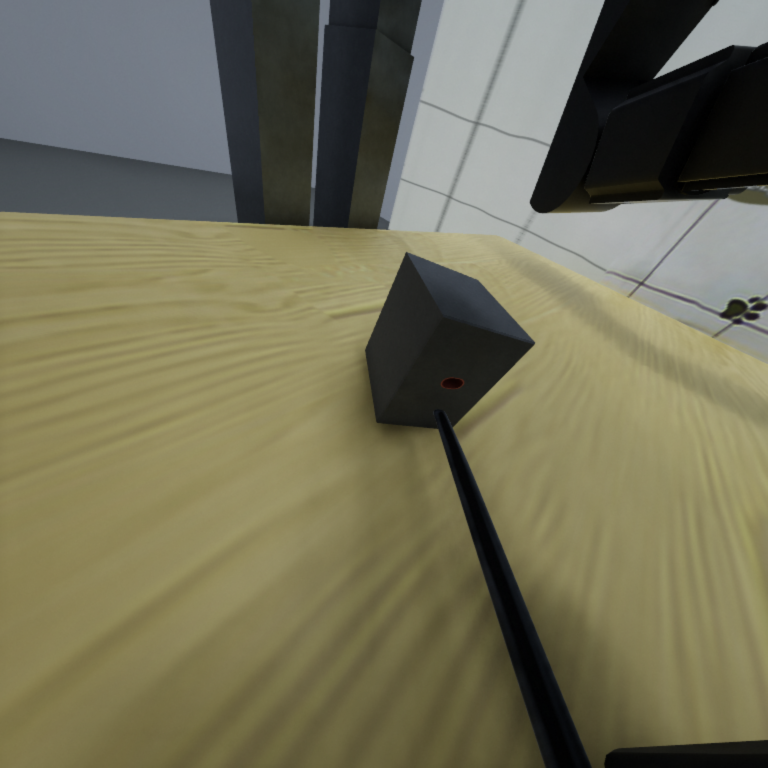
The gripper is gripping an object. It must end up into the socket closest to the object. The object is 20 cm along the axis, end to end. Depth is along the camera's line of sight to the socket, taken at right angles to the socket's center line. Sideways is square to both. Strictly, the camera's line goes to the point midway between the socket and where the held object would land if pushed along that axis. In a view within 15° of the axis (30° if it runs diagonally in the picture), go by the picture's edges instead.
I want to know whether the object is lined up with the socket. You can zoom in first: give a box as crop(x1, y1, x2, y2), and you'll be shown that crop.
crop(320, 360, 500, 540)
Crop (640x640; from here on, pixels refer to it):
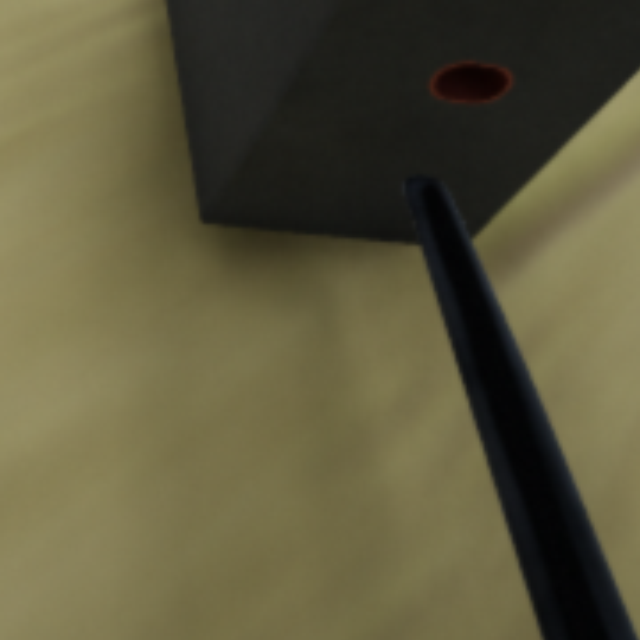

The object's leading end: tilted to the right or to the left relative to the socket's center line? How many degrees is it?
1° right

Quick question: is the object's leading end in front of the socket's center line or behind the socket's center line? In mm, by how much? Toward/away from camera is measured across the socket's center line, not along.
2.8 mm behind

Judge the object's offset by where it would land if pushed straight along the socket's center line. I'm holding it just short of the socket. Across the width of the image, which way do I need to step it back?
To the right.

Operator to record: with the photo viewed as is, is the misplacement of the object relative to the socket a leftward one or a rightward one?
Leftward

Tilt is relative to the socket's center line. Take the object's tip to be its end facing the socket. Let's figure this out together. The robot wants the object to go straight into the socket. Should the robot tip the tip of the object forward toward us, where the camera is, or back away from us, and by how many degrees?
Forward toward us, 3 degrees.

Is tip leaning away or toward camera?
away

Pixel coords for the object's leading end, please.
(421, 177)

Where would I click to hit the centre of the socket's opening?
(471, 83)

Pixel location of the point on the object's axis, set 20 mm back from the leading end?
(494, 383)

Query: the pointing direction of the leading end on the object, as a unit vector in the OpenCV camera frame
[-0.12, -0.70, 0.71]

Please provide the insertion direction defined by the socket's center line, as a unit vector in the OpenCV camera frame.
[-0.15, -0.73, 0.67]

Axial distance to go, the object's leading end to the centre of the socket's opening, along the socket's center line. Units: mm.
5.7 mm

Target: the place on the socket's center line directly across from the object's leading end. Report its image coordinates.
(493, 131)

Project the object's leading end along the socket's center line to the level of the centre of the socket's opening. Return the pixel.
(403, 129)
